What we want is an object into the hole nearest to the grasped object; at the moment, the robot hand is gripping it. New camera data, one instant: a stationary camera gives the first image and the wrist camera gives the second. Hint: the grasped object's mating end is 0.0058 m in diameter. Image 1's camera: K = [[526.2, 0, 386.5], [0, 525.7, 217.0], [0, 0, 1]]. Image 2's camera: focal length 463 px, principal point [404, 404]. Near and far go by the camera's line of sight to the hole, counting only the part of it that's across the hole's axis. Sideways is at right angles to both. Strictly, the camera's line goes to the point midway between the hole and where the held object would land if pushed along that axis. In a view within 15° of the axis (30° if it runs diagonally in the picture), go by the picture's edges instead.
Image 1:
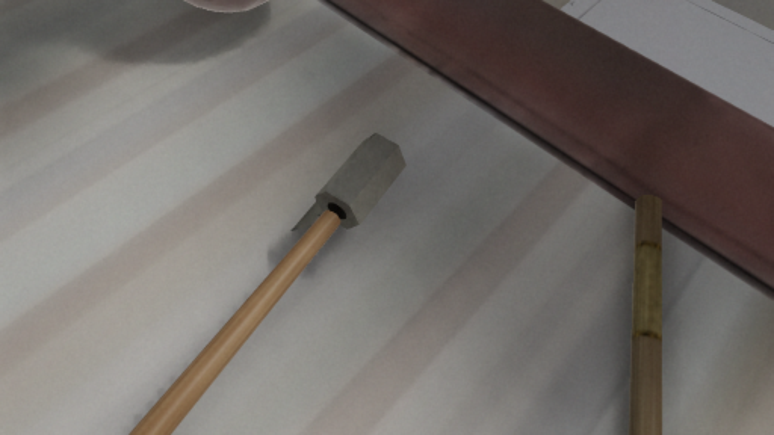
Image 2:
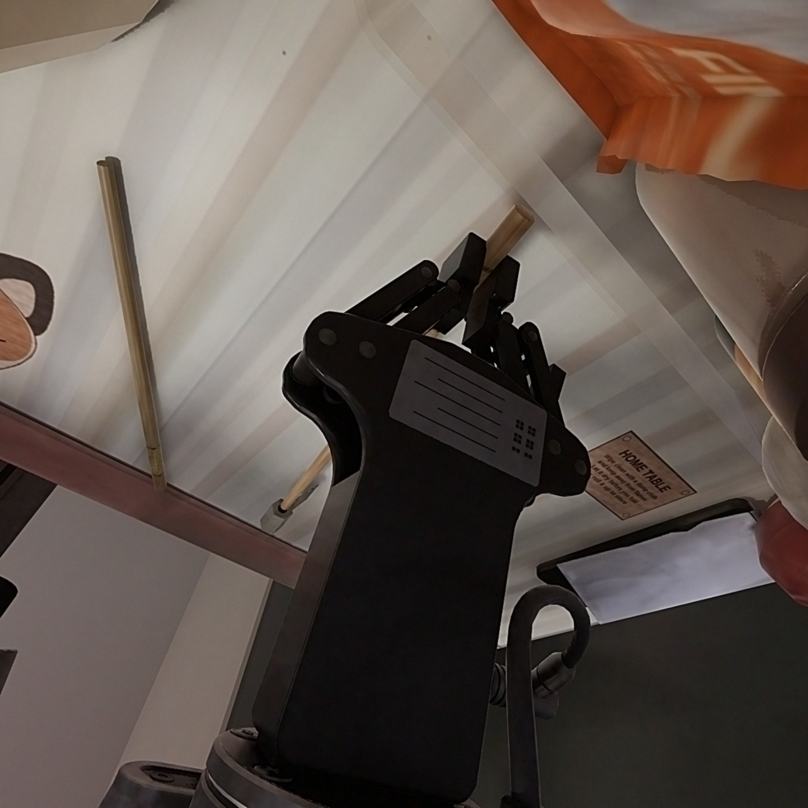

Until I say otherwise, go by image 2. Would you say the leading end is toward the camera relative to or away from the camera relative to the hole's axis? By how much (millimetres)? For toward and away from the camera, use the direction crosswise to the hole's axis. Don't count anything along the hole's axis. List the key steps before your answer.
Image 2: leading end at [284, 506], hole at [282, 508]
Image 1: leading end at [333, 216], hole at [336, 211]
Let g be the gap along the axis, d the offset away from image 2's camera, and s the offset to the right in image 2
s ≈ -0.1 mm
In image 2 it looks 2.0 mm out along the axis: 0.53 g + 0.85 d = 2.0
In image 1 it looks 1.9 mm out along the axis: 0.9 g + 0.44 d + 0.03 s = 1.9
Solving: g = 1.4 mm, d = 1.5 mm
=> Away, 1.5 mm
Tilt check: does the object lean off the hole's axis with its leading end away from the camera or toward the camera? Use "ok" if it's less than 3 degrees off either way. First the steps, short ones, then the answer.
Leading end at [284, 506]
50 mm back along its center line: [311, 473]
If it were straight, that would be at [313, 469]
The difference has a component of 4.7 px toward the camera
At about 1.37 px/mm, that's 4.7 / 1.37 = 3.4 mm
Its rear end leans asin(3.4 / 50) = 4° that way, so its leading end points away from the camera
=> Away
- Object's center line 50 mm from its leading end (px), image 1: [208, 364]
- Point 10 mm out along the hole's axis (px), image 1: [315, 237]
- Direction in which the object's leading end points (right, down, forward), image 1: [0.51, -0.67, 0.54]
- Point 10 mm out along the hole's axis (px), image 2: [288, 502]
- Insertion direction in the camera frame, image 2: [-0.52, 0.58, 0.63]
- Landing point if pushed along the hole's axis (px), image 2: [283, 507]
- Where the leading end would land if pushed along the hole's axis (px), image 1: [335, 213]
